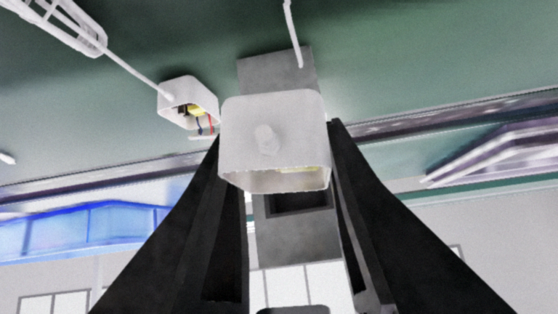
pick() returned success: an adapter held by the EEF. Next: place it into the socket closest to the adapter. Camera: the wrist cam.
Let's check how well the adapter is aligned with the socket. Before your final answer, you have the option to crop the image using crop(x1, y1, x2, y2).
crop(200, 80, 360, 240)
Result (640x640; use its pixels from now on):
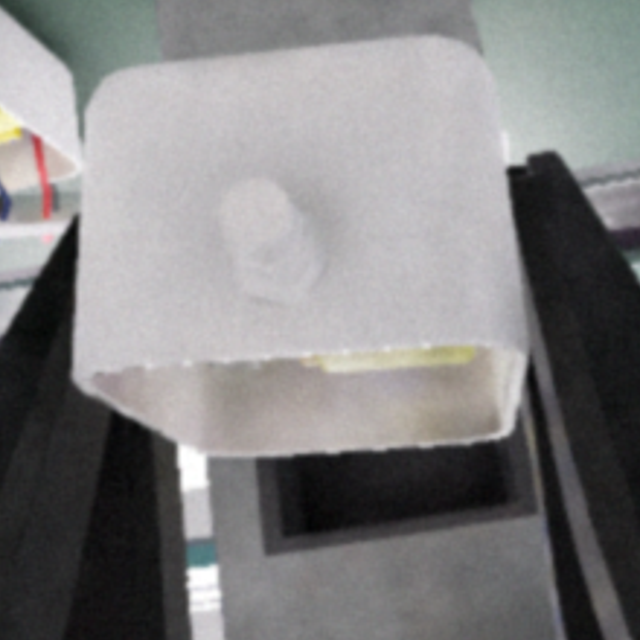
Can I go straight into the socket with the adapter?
No. Roll the adapter 6 degrees counterclockwise, as seen from its tail end. Move the adapter 0.9 mm right and 2.2 mm down in the image. Then guide it straight in.
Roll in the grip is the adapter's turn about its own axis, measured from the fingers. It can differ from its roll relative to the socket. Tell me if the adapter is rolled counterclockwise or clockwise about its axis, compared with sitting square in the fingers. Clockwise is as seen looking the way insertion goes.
Clockwise
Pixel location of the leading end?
(349, 345)
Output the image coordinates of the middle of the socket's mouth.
(386, 434)
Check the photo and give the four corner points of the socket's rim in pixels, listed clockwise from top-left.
(261, 371), (486, 333), (519, 502), (282, 538)
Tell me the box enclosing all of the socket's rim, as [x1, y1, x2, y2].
[261, 333, 519, 538]
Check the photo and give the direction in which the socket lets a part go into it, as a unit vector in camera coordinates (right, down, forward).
[0.13, 0.28, 0.95]
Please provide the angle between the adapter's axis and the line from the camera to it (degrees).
15 degrees
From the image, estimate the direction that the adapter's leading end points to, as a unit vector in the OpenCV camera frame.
[0.14, 0.26, 0.96]
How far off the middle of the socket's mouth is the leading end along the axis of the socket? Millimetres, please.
Hard to tell when looking along the axis: about 38 to 56 mm. A side view would settle it.
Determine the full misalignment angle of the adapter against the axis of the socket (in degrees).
1 degree
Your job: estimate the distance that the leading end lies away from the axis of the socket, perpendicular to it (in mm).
2.4 mm
